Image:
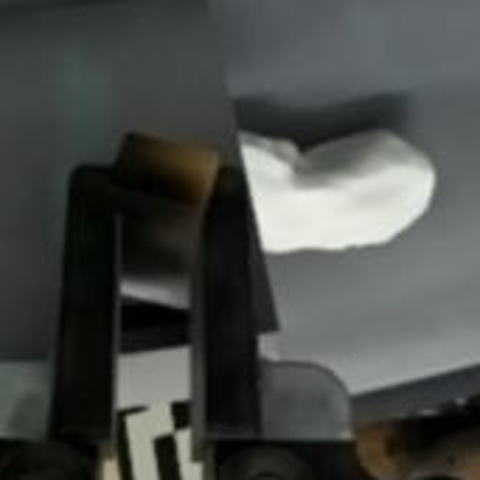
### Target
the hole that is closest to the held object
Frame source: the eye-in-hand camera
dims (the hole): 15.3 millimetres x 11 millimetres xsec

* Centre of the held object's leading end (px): (156, 277)
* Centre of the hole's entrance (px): (156, 294)
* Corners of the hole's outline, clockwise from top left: (106, 269), (197, 257), (208, 318), (114, 331)
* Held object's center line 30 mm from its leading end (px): (164, 175)
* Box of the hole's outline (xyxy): [106, 257, 208, 331]
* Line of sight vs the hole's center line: 20 degrees
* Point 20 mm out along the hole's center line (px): (153, 247)
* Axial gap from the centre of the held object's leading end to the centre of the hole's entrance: 2.7 mm
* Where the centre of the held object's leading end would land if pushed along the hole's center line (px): (157, 283)
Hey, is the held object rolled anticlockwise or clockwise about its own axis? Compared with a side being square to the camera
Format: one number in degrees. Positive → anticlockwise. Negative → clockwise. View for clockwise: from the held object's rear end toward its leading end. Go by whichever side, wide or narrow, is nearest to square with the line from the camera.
-11
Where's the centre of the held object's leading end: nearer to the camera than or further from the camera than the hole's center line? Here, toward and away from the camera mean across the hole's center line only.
Further
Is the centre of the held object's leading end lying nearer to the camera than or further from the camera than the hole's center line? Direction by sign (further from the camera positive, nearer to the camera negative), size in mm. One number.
1.9
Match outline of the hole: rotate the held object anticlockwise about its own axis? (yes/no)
Yes
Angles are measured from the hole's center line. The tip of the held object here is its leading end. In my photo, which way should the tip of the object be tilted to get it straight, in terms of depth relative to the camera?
Away from the camera
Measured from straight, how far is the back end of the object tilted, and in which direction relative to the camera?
6°, away from the camera
